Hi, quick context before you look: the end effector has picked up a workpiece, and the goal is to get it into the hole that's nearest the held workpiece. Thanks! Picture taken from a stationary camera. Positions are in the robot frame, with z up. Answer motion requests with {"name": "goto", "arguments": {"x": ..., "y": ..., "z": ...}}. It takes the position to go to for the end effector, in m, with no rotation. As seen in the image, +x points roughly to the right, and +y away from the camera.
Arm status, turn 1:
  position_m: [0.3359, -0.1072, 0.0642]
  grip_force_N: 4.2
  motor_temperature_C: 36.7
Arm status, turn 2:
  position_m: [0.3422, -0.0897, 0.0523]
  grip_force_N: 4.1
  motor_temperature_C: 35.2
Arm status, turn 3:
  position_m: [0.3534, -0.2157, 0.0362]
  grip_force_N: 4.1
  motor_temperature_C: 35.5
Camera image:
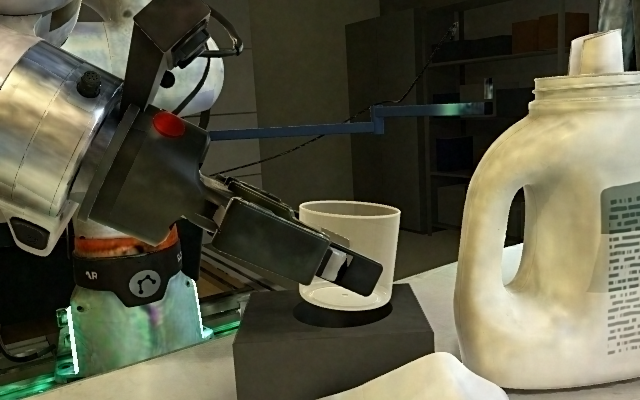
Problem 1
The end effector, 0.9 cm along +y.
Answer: {"name": "goto", "arguments": {"x": 0.3534, "y": -0.2067, "z": 0.0362}}

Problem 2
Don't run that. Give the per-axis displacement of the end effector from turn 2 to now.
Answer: [0.0112, -0.1260, -0.0161]

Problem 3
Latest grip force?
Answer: 4.1 N
